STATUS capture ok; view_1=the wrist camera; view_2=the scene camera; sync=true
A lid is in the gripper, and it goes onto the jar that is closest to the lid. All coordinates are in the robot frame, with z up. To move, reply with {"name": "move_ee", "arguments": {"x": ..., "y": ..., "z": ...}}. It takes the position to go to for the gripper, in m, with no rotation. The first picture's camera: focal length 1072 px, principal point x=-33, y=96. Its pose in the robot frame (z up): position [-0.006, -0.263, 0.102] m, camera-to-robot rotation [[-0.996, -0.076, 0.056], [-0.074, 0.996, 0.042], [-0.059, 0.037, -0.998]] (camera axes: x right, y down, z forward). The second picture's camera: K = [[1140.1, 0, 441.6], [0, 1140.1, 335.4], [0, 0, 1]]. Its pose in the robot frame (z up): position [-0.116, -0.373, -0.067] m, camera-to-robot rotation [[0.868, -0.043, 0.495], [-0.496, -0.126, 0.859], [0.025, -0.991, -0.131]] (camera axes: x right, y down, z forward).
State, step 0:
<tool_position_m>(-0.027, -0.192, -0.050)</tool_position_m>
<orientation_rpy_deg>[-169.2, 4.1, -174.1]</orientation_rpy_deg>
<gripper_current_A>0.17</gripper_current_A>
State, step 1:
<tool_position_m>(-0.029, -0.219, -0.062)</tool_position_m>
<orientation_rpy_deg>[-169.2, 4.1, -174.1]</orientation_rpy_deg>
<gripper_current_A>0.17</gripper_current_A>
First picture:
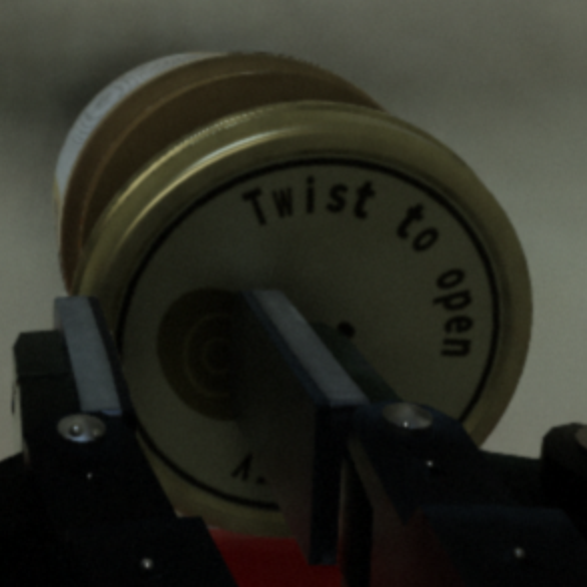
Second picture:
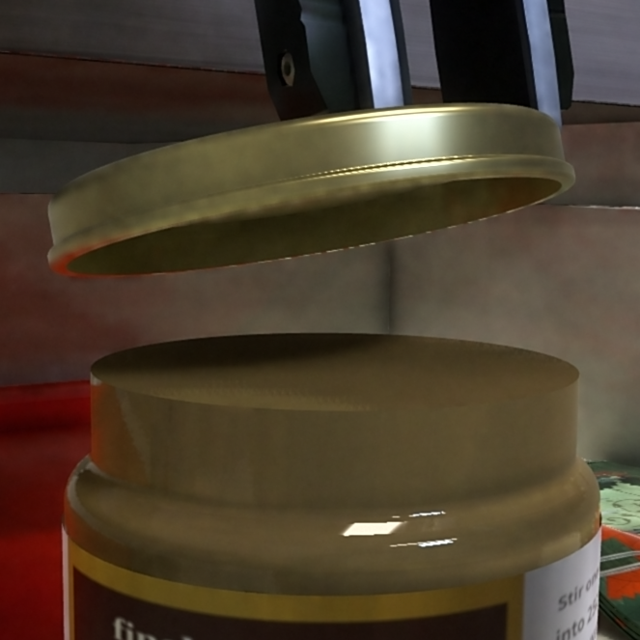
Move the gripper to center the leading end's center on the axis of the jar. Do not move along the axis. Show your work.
Now at (-0.029, -0.219, -0.062)
Move by (0.000, -0.006, 0.000)
x: -0.029 + 0.000 = -0.029
y: -0.219 - 0.006 = -0.225
z: -0.062 + 0.000 = -0.062
Final answer: {"name": "move_ee", "arguments": {"x": -0.029, "y": -0.225, "z": -0.062}}
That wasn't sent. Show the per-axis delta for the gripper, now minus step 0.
(-0.002, -0.027, -0.012)
